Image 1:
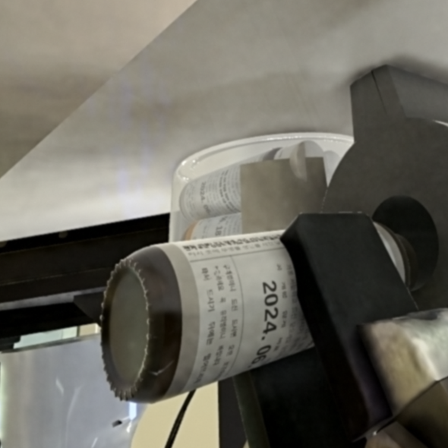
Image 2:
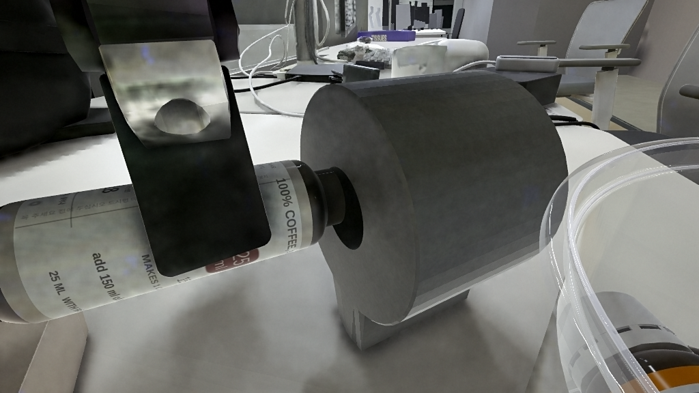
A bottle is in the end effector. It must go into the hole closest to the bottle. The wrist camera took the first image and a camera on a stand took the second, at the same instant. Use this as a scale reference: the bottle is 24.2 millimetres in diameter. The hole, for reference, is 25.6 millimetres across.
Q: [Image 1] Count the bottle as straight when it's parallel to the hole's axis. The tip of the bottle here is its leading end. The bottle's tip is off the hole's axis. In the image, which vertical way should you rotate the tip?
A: Down
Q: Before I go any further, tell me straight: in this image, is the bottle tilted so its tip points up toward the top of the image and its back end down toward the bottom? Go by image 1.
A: Yes
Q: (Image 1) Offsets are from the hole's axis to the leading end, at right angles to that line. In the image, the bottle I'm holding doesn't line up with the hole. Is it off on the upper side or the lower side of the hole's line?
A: lower
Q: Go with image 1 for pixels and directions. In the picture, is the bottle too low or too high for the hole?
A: It's too low in the picture.
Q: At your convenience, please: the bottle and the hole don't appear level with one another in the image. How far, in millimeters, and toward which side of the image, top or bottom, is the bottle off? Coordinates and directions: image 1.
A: Toward the bottom, 5.5 mm
